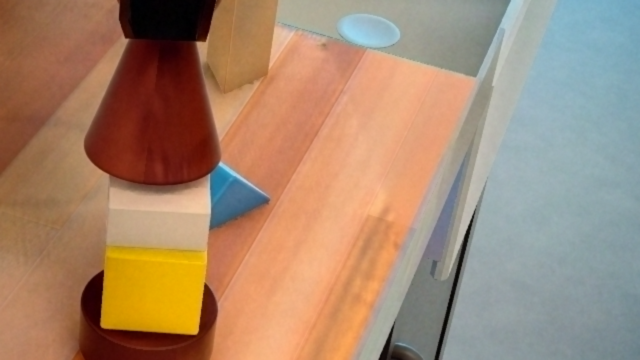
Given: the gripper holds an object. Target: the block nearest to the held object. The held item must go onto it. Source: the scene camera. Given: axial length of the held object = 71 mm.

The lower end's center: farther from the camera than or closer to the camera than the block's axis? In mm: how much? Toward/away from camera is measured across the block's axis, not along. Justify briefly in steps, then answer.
Lower end at (152, 152), block at (160, 179)
Gap along the axis ≈ 2.4 mm
Pushed straight on, it lands at (152, 159)
Its miss has a component of 19.3 px farther from the camera
Scale that way ≈ 2.07 px/mm
Offset = 19.3 / 2.07 = 9.3 mm
Final answer: farther, 9.3 mm

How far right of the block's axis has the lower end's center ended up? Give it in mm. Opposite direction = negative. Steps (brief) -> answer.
Lower end at (152, 152), block at (160, 179)
Gap along the axis ≈ 2.4 mm
Pushed straight on, it lands at (152, 159)
Its miss has a component of 9.9 px left
Scale that way ≈ 3.53 px/mm
Offset = 9.9 / 3.53 = 2.8 mm
Final answer: -2.8

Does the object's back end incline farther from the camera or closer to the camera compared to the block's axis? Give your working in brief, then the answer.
Lower end at (152, 152)
30 mm back along its center line: (161, 58)
If it were straight, that would be at (160, 63)
The difference has a component of 5.8 px farther from the camera
At about 1.93 px/mm, that's 5.8 / 1.93 = 3.0 mm
Its back end leans asin(3.0 / 30) = 6° that way, so its lower end points closer to the camera
Final answer: farther

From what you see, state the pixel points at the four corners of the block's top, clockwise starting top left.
(110, 146), (209, 153), (211, 213), (107, 207)

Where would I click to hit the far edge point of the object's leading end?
(156, 119)

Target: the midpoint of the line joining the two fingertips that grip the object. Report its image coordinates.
(157, 10)

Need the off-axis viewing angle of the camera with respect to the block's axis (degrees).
54°

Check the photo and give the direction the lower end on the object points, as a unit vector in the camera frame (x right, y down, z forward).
[-0.13, 0.86, 0.50]

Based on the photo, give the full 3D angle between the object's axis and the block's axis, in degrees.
6°
